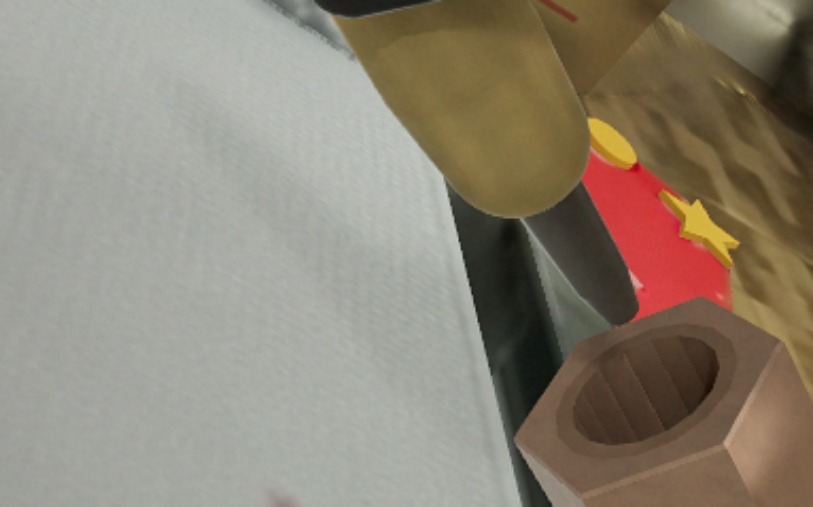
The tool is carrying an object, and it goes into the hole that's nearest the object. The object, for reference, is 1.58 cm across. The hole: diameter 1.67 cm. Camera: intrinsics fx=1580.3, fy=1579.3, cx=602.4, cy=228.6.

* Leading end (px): x=624, y=315
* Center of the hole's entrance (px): x=644, y=388
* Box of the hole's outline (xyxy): [572, 336, 719, 444]
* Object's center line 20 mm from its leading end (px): x=526, y=161
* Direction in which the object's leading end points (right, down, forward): [0.47, 0.75, 0.47]
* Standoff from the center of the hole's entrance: 11.4 mm
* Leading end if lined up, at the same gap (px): x=601, y=306
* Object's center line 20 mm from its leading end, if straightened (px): x=540, y=154
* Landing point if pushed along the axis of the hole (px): x=668, y=399
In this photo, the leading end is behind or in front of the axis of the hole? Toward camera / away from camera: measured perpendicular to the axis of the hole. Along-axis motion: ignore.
In front
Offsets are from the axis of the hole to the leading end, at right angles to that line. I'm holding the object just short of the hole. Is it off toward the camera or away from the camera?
It's off toward the camera.
